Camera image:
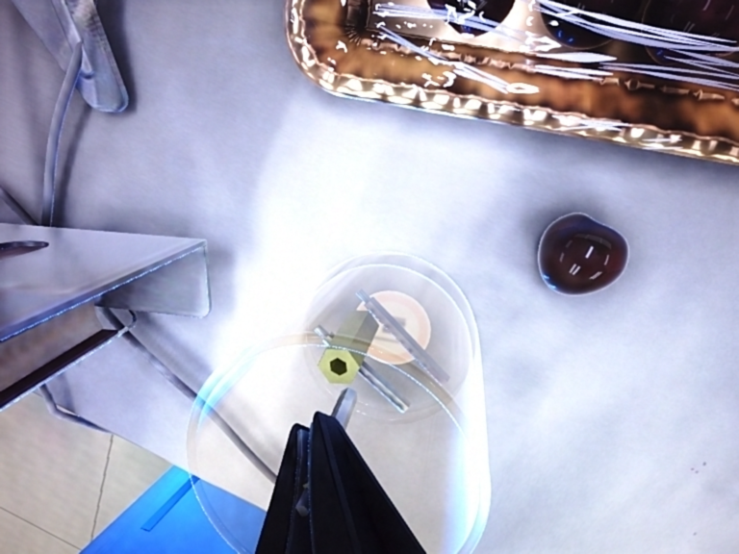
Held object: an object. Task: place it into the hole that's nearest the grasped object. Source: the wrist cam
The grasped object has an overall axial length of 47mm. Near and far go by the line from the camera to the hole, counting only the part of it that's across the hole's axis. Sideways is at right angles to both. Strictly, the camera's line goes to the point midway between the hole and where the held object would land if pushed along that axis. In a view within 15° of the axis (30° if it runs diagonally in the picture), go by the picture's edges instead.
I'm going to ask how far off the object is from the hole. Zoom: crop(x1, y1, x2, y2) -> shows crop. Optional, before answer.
crop(300, 320, 420, 440)
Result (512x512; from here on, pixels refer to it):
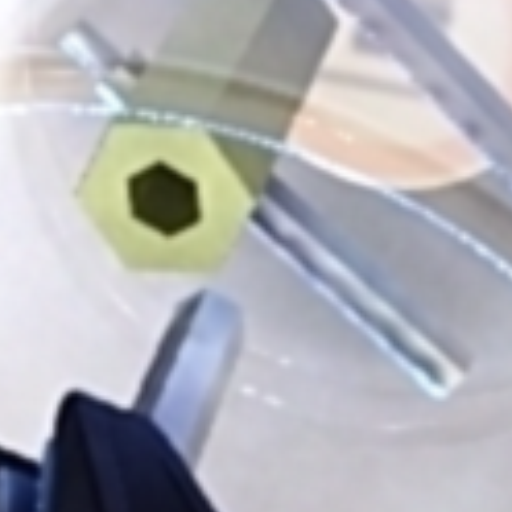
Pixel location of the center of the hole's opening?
(164, 199)
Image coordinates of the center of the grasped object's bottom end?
(211, 320)
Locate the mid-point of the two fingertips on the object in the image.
(67, 447)
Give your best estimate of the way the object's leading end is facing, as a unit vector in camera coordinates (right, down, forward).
[0.19, -0.32, 0.93]
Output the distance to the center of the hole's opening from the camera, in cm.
16.5 cm
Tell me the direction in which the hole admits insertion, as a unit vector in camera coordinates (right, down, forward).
[0.20, -0.30, 0.93]
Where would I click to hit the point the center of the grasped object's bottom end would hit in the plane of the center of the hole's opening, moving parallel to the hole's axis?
(244, 247)
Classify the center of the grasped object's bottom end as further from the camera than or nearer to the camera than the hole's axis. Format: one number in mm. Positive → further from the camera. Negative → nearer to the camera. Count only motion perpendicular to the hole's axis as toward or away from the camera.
0.5
